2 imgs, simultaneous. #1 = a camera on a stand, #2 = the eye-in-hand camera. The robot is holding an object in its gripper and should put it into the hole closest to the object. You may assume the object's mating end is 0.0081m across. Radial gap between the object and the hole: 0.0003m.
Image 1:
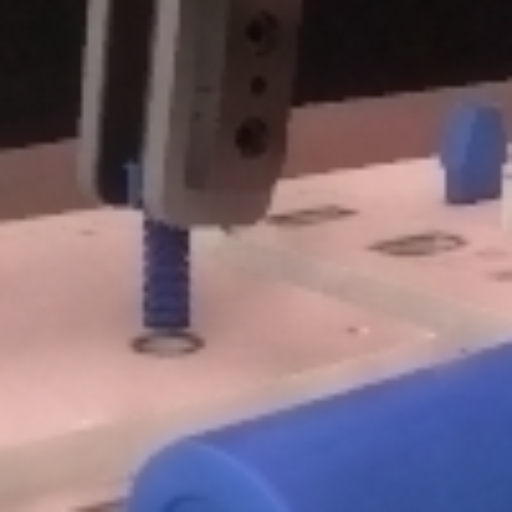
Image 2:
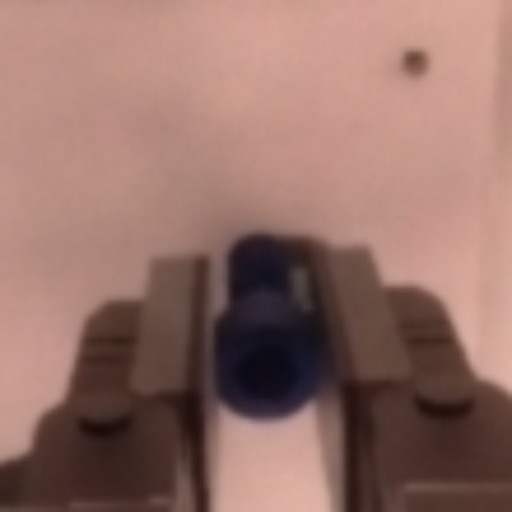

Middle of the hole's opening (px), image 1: [166, 343]
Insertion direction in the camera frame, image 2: [0.00, -0.46, 0.89]
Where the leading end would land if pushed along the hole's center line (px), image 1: [166, 331]
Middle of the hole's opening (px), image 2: [297, 276]
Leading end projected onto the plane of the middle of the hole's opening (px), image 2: [257, 254]
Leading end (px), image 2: [257, 259]

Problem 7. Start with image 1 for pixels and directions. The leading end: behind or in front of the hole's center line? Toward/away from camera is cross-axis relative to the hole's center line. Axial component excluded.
Behind
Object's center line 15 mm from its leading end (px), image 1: [166, 237]
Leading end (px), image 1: [166, 324]
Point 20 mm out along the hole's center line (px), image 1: [164, 223]
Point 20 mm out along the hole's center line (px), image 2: [308, 360]
